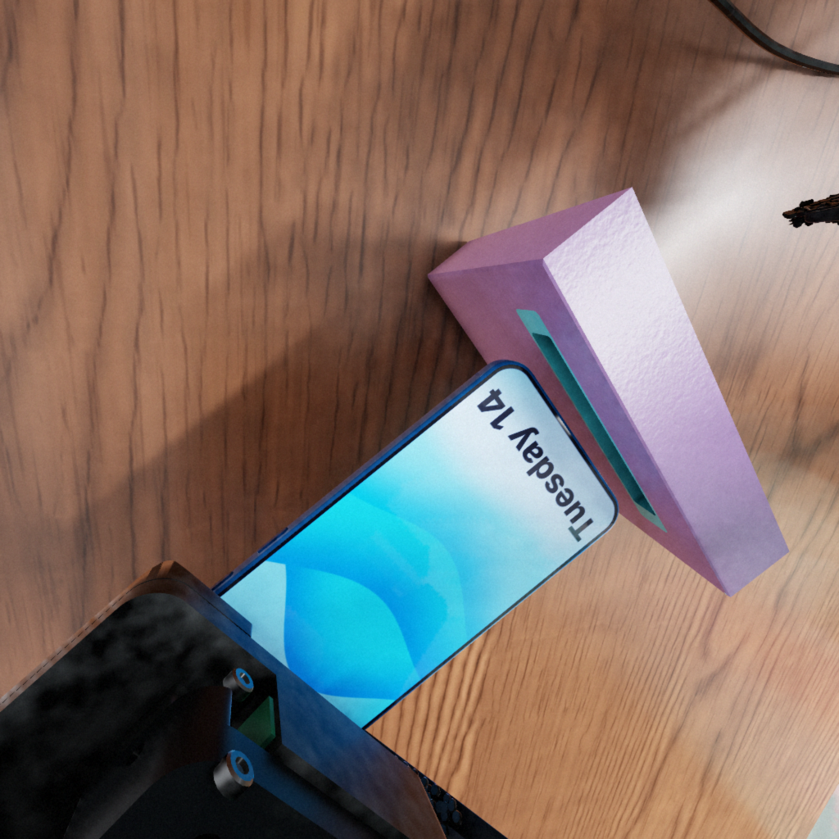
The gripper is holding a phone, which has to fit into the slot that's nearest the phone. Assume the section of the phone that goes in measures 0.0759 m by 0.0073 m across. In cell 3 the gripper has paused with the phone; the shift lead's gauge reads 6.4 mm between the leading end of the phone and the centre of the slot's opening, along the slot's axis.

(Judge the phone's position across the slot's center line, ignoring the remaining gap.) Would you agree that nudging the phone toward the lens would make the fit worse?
No

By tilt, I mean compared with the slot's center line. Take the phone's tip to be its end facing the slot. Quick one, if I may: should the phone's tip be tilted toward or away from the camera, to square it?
Toward

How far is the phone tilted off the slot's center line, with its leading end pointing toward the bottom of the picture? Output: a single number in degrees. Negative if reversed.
-0.5

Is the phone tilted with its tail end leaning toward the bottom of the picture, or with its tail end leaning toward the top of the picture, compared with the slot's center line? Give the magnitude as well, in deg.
down, 0.5°

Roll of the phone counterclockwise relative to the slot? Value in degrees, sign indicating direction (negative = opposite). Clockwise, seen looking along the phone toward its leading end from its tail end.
+4.9

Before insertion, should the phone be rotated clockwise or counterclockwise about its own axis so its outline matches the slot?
clockwise

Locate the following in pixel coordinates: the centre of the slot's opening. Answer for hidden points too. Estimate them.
[598, 430]

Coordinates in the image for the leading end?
[572, 435]

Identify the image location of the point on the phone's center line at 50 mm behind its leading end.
[458, 527]

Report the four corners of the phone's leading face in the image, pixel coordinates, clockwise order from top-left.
[516, 358], [526, 360], [623, 506], [610, 498]

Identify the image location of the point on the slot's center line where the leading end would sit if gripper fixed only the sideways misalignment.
[582, 443]

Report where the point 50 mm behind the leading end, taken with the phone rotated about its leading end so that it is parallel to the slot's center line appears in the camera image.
[458, 526]

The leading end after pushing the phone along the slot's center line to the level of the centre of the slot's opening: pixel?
[587, 424]
